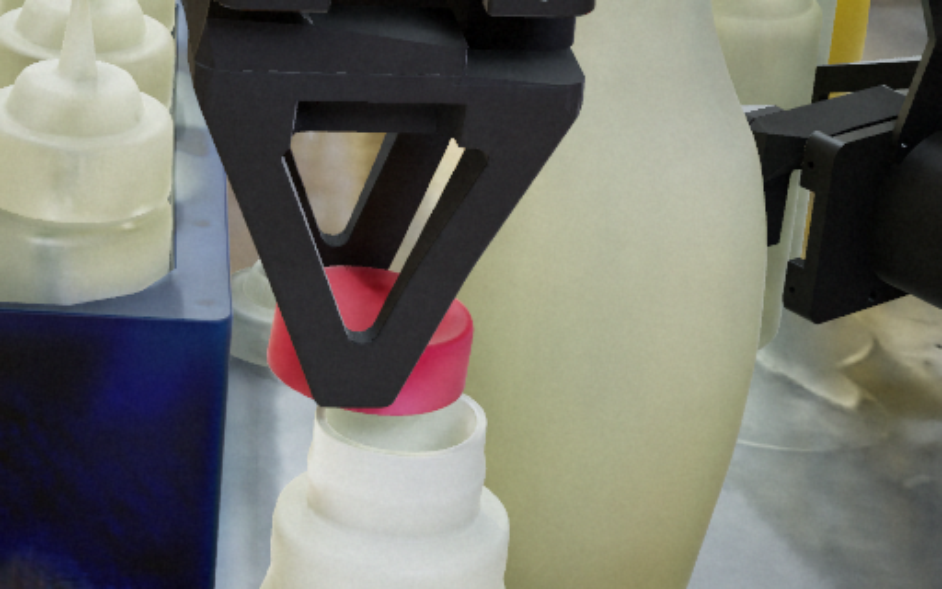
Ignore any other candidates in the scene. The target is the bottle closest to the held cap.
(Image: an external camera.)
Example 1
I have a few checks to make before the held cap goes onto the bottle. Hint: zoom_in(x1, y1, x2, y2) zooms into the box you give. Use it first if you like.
zoom_in(170, 110, 590, 530)
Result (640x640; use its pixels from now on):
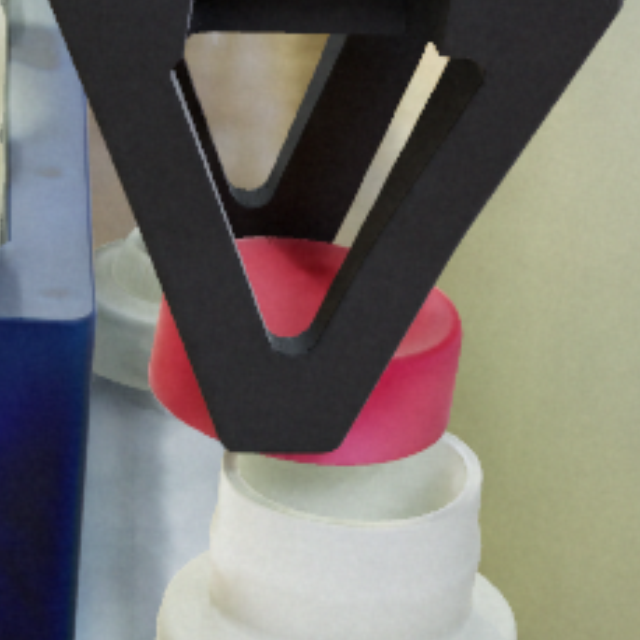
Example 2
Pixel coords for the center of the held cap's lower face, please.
[298, 395]
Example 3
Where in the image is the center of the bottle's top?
[352, 464]
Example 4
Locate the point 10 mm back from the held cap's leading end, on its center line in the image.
[311, 324]
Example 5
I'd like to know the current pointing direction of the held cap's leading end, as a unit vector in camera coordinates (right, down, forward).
[-0.17, 0.90, 0.40]
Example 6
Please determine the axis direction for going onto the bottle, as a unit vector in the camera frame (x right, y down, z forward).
[-0.09, 0.90, 0.42]
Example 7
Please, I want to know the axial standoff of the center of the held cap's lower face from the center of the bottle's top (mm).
3 mm
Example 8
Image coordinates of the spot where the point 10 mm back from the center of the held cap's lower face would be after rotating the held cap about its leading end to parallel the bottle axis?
[304, 324]
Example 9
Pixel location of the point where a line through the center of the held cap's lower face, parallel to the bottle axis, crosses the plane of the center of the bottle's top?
[296, 420]
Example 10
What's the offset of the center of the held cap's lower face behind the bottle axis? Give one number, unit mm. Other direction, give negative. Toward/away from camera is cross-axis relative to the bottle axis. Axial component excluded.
+11
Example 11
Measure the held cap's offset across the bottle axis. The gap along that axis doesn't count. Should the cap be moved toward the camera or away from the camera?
toward the camera
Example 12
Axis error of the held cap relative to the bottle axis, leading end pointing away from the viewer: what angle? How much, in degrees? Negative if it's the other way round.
-1
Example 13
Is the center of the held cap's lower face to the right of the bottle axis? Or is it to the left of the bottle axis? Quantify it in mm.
left, 7 mm
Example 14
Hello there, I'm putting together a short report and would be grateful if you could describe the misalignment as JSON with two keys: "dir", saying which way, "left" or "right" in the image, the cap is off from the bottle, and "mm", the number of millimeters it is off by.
{"dir": "left", "mm": 7}
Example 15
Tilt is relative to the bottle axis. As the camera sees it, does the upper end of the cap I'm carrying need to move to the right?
No
